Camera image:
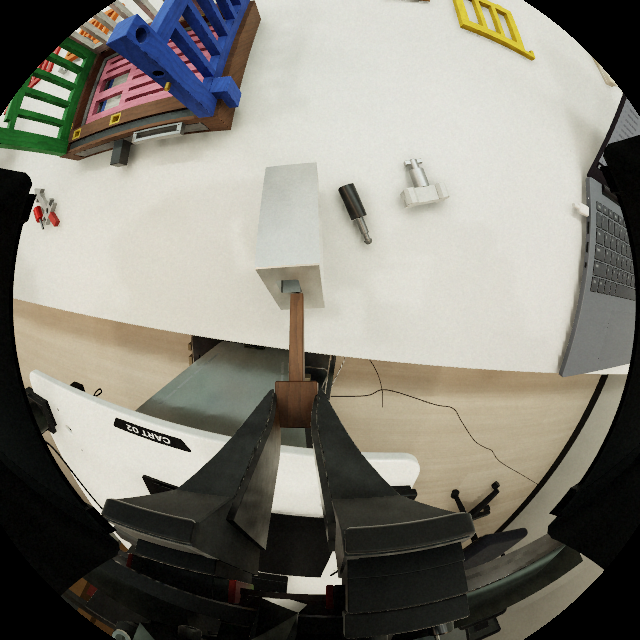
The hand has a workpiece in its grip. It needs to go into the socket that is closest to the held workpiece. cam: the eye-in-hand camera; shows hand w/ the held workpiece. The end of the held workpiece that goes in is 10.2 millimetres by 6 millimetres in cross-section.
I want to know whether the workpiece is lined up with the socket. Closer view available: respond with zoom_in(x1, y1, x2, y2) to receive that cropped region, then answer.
zoom_in(230, 250, 370, 390)
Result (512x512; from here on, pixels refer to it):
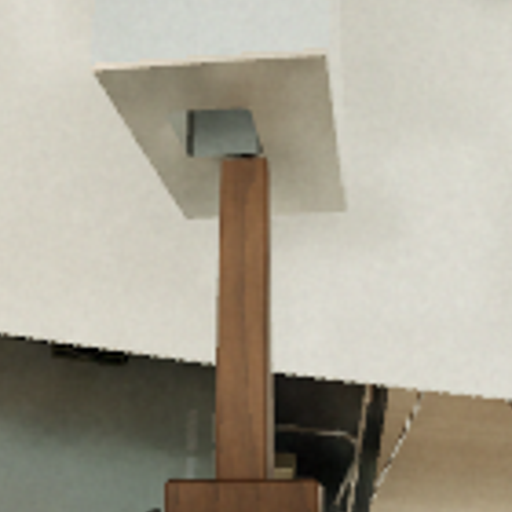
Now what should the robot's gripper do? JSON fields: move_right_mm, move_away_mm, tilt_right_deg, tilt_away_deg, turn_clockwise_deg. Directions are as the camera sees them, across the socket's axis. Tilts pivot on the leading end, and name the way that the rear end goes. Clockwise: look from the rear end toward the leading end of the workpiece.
{"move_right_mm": -3.7, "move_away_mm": -7.9, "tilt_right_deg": 1, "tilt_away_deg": 0, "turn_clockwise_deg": -2}
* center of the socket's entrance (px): (216, 133)
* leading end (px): (246, 164)
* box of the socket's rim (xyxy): [164, 107, 263, 157]
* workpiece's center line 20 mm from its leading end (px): (245, 316)
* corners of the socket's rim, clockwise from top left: (164, 112), (249, 107), (263, 152), (187, 157)
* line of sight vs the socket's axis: 67°
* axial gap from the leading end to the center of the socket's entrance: 0.9 mm
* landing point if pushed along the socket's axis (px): (246, 157)
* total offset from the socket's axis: 8.7 mm
